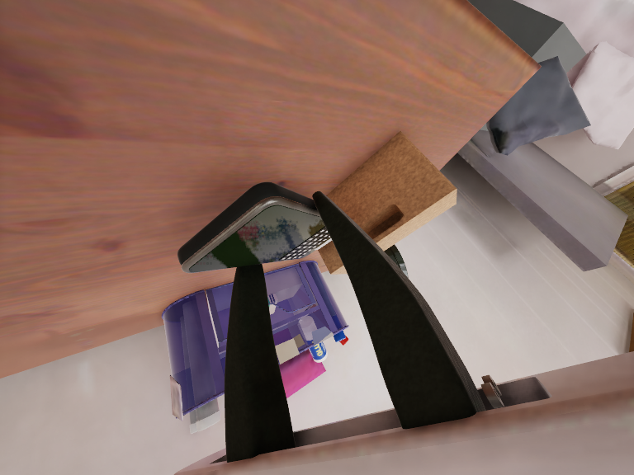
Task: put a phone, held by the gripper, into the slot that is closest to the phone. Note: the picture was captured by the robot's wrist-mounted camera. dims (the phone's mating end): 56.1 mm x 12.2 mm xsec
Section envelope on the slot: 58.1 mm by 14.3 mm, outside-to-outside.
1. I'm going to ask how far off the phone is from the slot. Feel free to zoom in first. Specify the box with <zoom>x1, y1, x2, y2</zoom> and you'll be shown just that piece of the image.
<zoom>160, 20, 510, 370</zoom>
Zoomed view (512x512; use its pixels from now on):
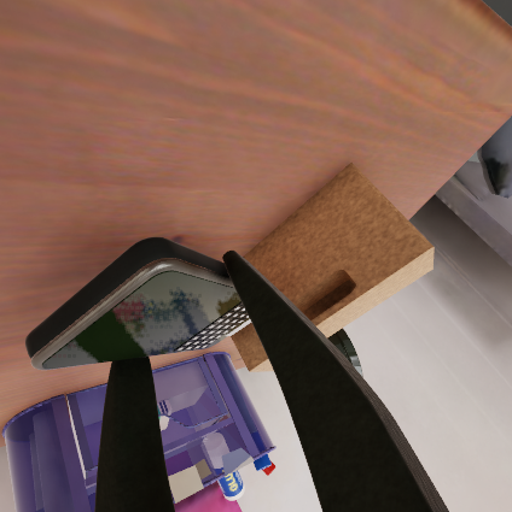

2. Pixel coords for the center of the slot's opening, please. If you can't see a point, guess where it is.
[303, 310]

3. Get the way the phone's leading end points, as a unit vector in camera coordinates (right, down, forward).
[0.49, 0.02, 0.87]

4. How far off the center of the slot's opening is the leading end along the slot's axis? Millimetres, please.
9.5 mm

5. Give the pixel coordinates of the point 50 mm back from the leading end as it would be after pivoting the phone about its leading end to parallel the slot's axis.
[184, 302]

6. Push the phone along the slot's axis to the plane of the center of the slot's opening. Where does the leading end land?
[250, 319]

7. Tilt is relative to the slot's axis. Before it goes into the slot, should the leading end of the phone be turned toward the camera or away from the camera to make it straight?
toward

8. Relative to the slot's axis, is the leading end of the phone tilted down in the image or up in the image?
Up

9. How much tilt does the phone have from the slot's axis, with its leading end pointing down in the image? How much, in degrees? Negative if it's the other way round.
-5.0

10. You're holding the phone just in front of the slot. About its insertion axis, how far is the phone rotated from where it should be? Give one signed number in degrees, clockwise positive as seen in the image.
+3.1°

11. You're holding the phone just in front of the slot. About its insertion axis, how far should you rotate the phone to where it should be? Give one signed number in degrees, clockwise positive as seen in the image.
-3.1°

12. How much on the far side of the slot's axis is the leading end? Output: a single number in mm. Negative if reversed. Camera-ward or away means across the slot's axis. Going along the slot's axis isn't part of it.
29.9
